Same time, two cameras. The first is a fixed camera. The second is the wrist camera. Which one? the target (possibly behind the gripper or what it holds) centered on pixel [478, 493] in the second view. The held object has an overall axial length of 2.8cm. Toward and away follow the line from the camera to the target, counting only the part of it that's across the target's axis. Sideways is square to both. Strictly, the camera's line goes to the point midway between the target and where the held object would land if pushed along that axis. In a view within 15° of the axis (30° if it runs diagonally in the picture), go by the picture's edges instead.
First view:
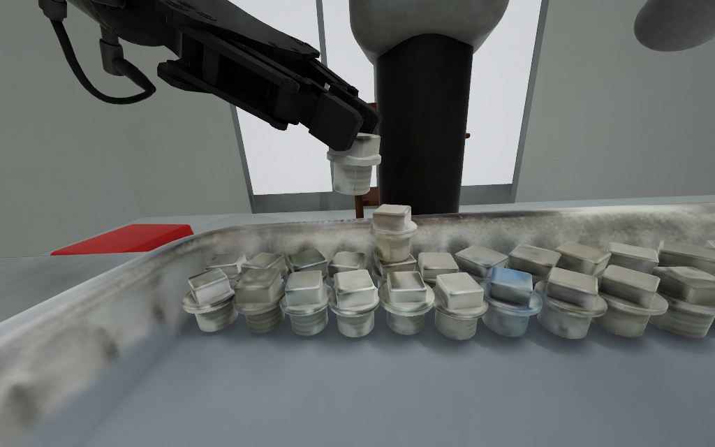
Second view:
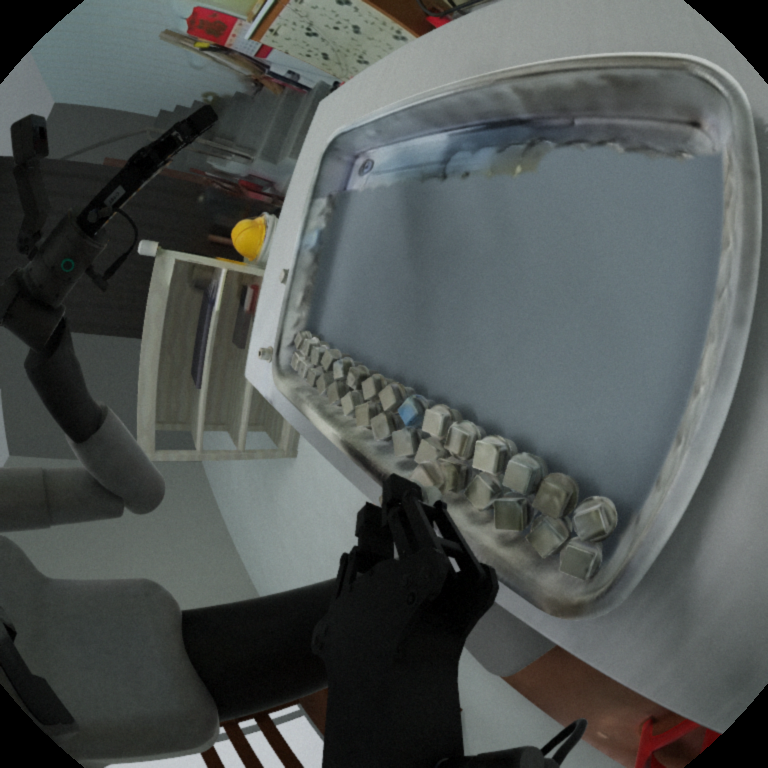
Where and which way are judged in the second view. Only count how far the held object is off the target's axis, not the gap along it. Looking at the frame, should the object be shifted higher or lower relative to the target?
Lower
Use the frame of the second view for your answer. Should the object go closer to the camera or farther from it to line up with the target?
Closer
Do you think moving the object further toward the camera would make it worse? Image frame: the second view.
No
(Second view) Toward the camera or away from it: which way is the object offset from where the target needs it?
Away
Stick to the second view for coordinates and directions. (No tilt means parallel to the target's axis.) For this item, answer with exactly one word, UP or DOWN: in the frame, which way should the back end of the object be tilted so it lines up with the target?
DOWN
